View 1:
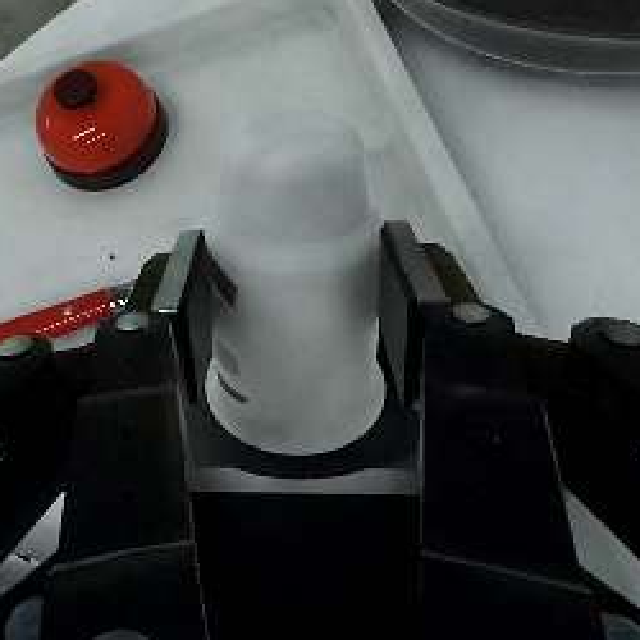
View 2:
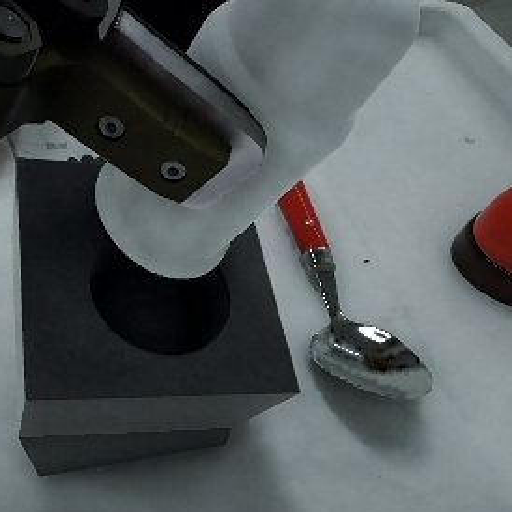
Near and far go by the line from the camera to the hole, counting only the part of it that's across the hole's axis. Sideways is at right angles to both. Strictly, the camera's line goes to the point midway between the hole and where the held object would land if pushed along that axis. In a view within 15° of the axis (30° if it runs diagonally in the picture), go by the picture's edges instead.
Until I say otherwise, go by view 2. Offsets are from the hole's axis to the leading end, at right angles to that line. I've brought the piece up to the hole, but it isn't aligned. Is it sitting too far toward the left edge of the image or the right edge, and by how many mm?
The left edge, 11 mm
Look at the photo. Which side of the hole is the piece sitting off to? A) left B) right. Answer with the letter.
A
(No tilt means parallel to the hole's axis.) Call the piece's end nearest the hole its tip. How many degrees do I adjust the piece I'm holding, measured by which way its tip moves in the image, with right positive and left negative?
10.8°
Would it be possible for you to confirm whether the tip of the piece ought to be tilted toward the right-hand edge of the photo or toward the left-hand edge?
It ought to be tilted toward the right-hand edge.
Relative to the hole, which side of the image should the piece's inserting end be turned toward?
Right
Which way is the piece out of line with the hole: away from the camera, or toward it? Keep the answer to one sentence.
It is out of line away from the camera.
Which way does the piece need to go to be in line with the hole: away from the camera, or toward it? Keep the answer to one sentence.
It needs to go toward the camera.
